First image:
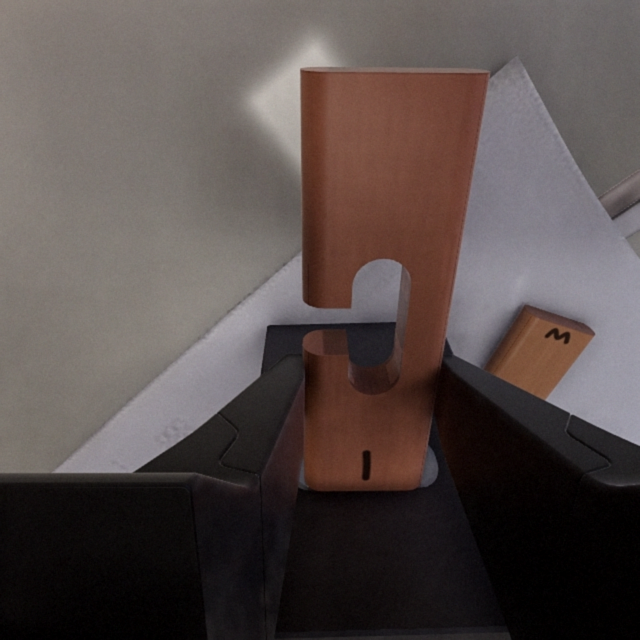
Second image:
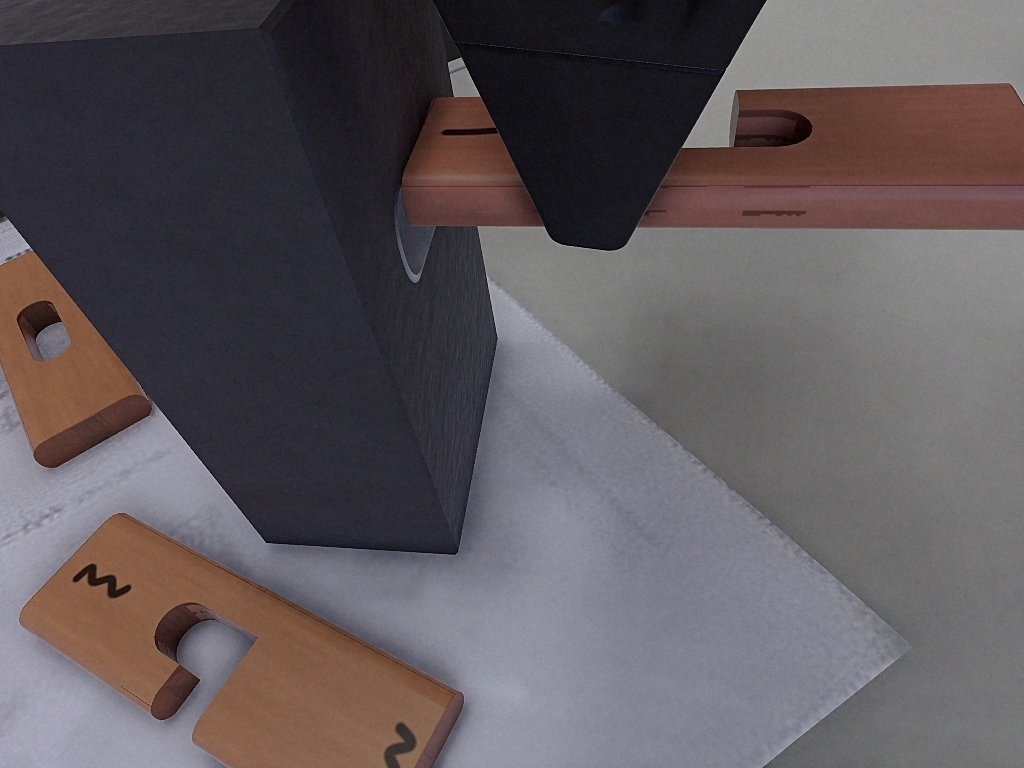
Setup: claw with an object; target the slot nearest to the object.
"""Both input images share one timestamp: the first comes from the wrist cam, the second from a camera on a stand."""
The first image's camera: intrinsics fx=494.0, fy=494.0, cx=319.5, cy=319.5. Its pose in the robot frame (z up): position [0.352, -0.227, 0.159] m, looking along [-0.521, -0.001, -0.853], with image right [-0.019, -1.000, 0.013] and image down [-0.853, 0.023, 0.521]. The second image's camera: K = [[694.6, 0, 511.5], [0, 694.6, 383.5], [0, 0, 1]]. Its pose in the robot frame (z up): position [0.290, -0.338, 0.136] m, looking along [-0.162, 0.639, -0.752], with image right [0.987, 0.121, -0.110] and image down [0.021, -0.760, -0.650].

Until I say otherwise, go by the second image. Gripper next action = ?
Shift the object 4.5 mm toward the bottom of the picture and 2.4 mm to the far side. Then slide it straight in.
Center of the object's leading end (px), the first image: [362, 475]
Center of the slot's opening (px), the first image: [362, 461]
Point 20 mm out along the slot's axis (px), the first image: [364, 401]
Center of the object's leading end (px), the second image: [425, 159]
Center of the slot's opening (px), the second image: [426, 187]
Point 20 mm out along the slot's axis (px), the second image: [541, 184]
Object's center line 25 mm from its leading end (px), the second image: [575, 157]
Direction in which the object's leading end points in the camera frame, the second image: [-0.98, -0.05, 0.18]
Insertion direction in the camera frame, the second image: [-0.99, -0.02, 0.16]
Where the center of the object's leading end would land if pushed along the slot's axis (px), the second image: [420, 159]
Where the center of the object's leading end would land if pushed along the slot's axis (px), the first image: [362, 477]

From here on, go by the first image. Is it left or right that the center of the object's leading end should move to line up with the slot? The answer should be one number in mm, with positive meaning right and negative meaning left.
-0.2
